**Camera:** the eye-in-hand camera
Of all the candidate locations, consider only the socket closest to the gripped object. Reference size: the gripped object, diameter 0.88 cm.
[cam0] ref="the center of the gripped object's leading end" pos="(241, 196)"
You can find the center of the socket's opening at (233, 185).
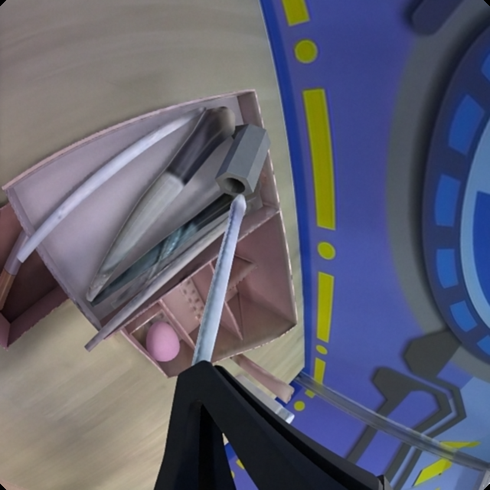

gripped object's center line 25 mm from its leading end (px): (232, 227)
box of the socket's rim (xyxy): [222, 177, 245, 193]
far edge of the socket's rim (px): (231, 192)
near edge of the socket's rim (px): (236, 178)
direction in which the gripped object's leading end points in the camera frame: [0.16, -0.79, 0.59]
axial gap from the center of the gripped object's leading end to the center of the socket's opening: 3.2 mm
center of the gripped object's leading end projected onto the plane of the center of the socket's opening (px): (242, 192)

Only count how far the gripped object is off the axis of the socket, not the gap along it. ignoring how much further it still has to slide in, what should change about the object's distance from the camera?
make it closer

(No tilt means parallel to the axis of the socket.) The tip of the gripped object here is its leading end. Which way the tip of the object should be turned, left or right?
It should be turned to the right.

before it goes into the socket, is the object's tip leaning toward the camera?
no

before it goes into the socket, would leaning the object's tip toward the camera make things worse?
no
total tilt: 14 deg
